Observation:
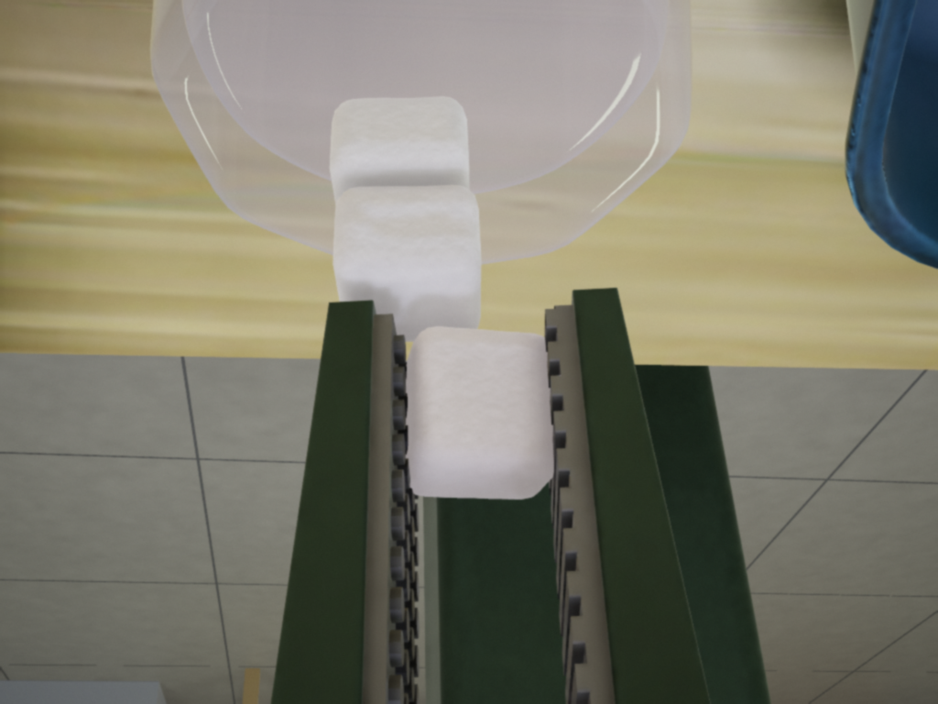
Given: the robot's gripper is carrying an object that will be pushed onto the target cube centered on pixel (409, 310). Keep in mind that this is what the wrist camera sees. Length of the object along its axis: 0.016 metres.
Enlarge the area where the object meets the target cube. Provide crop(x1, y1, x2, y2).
crop(270, 190, 660, 580)
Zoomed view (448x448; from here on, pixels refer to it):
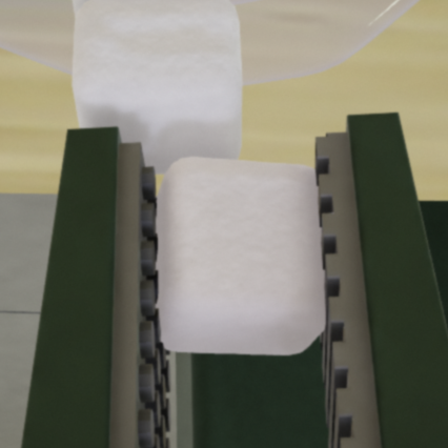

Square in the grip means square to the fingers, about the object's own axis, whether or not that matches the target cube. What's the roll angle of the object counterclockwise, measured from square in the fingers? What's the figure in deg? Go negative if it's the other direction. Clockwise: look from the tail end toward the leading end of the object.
-14.0

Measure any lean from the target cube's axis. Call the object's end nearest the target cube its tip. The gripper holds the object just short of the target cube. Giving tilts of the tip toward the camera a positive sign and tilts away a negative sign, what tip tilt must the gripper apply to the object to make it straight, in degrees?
-6.3°

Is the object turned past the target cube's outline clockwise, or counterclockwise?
clockwise

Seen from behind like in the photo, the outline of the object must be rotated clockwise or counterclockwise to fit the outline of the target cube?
counterclockwise

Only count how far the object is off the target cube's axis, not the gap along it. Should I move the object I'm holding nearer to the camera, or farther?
I should move it nearer.

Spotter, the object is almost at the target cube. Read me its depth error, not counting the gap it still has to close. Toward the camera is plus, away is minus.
-2.7 mm

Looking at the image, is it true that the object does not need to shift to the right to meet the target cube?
Yes

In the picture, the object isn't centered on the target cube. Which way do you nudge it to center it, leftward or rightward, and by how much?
Leftward, 7.5 mm

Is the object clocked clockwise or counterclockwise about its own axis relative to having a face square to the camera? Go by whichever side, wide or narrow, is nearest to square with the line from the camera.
clockwise
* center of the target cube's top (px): (160, 138)
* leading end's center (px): (237, 181)
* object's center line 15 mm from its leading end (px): (243, 325)
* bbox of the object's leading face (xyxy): [150, 146, 331, 213]
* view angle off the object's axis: 62.6°
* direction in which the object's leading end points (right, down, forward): [-0.03, -0.89, 0.46]
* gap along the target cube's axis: 3.4 mm
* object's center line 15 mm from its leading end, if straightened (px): (244, 318)
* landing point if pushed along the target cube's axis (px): (236, 152)
